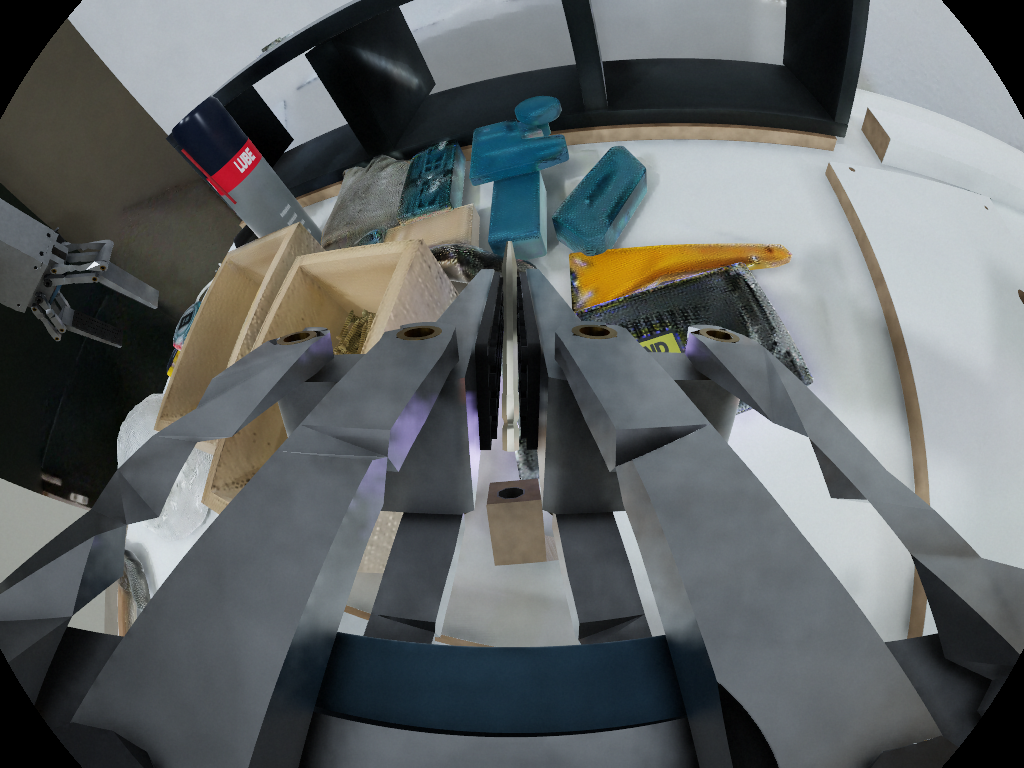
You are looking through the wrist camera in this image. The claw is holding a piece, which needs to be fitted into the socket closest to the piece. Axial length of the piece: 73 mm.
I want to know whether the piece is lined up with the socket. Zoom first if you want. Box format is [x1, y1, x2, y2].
[440, 360, 600, 520]
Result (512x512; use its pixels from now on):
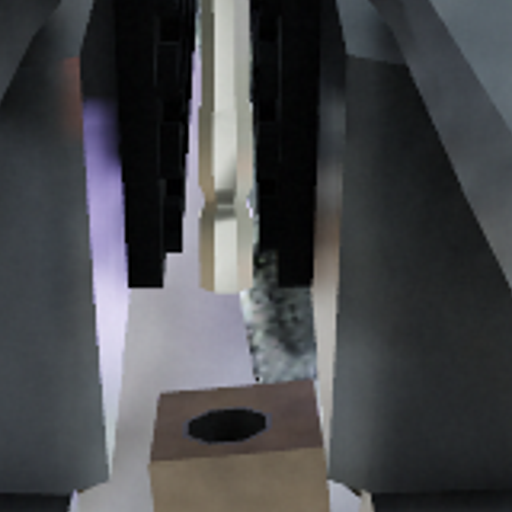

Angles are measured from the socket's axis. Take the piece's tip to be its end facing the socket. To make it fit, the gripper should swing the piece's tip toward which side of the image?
Right

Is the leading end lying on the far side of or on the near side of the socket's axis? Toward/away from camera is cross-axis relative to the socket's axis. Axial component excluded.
near side

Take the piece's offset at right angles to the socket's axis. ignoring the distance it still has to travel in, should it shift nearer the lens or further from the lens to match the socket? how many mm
further from the lens, 1.7 mm

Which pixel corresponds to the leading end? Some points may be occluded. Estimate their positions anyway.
(226, 284)

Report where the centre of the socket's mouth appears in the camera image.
(226, 425)

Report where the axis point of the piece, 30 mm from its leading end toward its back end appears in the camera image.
(224, 19)

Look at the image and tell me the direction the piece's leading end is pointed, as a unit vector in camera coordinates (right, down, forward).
[0.01, 0.99, 0.17]

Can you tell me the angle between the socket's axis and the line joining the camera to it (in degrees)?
66°

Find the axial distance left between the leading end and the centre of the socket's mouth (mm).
18.2 mm

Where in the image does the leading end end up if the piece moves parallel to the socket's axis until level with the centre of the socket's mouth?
(241, 429)
